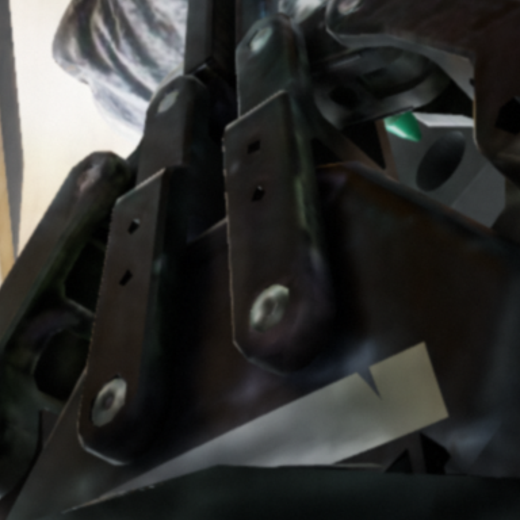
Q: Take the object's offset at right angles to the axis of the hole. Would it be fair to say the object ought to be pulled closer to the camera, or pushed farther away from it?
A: pulled

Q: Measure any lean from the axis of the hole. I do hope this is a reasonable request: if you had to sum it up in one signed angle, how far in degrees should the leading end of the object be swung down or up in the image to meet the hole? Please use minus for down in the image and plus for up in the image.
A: +6°

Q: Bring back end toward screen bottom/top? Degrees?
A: Toward screen bottom, 6°

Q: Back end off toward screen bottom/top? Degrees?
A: Toward screen top, 6°

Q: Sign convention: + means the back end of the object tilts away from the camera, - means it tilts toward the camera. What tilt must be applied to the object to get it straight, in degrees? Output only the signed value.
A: +12

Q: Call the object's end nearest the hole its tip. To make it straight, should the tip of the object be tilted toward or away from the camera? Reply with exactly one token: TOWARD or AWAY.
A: TOWARD

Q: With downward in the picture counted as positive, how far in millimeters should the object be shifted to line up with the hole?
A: +1.4 mm
